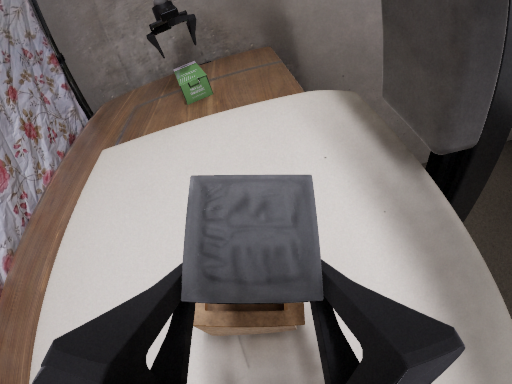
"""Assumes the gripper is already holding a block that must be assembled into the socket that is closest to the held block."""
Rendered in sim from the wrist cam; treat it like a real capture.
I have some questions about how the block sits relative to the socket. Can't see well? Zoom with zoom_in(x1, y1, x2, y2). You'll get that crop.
zoom_in(180, 160, 350, 330)
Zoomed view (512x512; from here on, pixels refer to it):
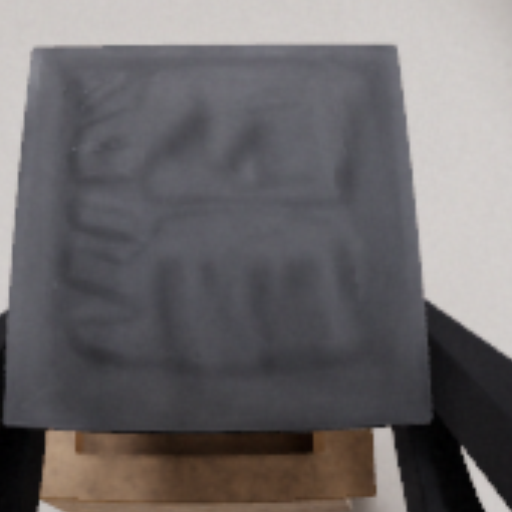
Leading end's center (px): [217, 298]
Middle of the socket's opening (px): [199, 337]
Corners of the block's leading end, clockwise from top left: [88, 171], [344, 169], [359, 429], [78, 432]
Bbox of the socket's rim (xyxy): [74, 223, 324, 453]
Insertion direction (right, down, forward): [-0.06, 0.50, 0.86]
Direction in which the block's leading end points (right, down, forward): [-0.01, 0.43, 0.90]
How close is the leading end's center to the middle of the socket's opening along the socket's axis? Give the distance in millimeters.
Unclear when looking along the axis: about 19 to 39 mm. A side view would settle it.
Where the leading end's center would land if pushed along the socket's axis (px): [210, 335]
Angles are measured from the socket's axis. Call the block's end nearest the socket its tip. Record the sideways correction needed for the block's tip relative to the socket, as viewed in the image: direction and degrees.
Left, 3.1°
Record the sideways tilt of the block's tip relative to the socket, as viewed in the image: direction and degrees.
Right, 3.1°
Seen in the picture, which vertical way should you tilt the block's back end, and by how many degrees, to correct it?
Up, 4.5°
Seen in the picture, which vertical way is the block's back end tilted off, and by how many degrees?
Down, 4.5°
